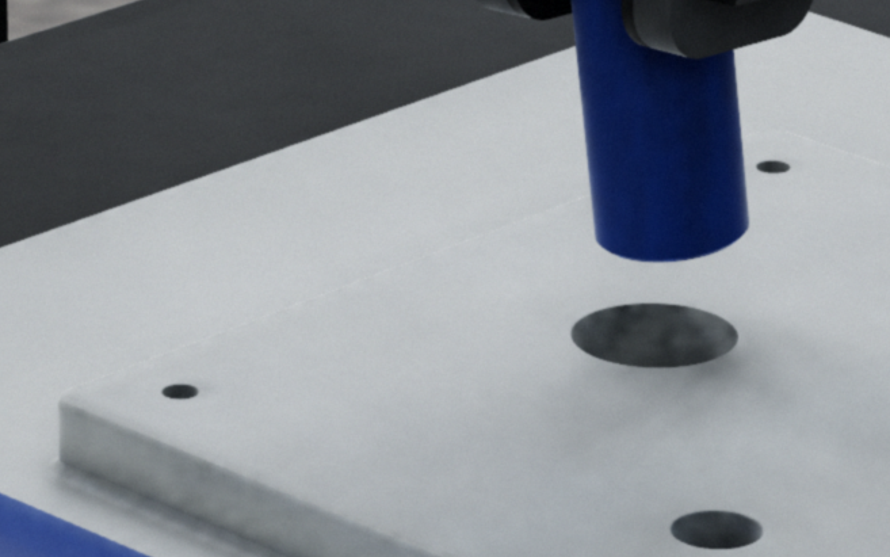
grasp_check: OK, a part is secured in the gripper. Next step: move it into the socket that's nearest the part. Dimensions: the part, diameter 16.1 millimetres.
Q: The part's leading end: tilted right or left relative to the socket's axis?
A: Right
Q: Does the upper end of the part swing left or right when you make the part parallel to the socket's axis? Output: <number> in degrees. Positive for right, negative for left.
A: 6
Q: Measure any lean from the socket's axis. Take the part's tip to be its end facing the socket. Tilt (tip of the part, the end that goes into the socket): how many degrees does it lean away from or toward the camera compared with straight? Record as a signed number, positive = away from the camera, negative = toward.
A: 2°
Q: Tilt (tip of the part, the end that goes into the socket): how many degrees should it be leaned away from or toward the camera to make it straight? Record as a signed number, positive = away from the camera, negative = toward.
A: -2°
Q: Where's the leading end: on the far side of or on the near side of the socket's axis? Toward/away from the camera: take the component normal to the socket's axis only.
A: Far side
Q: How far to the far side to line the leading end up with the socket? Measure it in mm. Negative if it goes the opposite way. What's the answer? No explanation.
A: -3.2
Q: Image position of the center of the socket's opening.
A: (654, 334)
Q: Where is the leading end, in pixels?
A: (672, 232)
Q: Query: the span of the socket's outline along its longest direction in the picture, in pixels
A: 164
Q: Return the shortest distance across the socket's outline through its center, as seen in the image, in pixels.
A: 63
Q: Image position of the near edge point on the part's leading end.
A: (672, 263)
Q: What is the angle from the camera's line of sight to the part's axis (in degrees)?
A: 67
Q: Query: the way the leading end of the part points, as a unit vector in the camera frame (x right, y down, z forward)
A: [0.09, 0.91, 0.42]
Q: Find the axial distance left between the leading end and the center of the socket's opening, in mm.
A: 10.1
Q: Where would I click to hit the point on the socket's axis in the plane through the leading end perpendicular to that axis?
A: (656, 244)
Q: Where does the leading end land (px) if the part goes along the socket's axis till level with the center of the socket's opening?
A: (670, 322)
